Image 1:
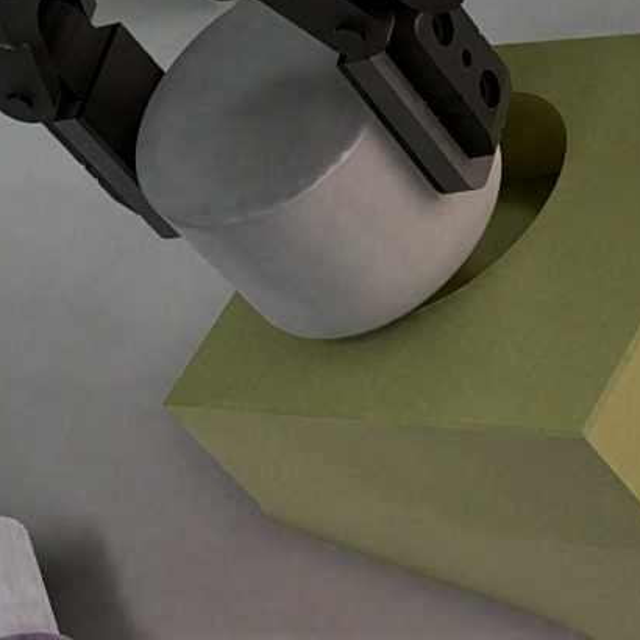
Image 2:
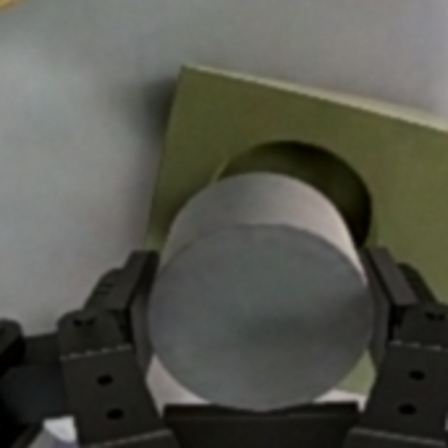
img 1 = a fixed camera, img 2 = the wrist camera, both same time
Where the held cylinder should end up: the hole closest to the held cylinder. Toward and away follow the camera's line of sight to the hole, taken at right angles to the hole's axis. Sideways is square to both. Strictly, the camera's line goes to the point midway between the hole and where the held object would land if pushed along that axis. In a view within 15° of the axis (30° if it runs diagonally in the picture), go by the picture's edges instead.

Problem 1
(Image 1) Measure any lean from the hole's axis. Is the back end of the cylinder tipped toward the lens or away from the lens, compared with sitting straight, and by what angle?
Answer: Toward the lens, 10°
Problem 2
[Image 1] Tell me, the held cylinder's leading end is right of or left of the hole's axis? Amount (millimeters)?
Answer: 10.5 mm left
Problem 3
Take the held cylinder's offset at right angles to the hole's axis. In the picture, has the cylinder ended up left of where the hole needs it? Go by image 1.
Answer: Yes
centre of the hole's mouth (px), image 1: (438, 202)
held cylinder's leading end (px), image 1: (373, 215)
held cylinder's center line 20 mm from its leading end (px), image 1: (314, 152)
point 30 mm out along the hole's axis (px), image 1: (344, 91)
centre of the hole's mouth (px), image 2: (286, 231)
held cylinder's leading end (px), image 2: (258, 259)
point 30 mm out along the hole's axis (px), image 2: (280, 262)
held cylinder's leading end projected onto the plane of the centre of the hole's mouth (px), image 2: (260, 253)
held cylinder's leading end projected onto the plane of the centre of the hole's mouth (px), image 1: (393, 238)
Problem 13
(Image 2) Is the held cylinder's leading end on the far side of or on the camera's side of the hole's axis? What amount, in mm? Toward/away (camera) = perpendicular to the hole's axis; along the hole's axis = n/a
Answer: 8.7 mm to the far side
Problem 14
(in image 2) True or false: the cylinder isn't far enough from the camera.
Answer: False
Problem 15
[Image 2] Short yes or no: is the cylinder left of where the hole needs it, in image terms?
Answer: Yes
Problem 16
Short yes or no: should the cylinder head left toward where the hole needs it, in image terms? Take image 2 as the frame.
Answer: No
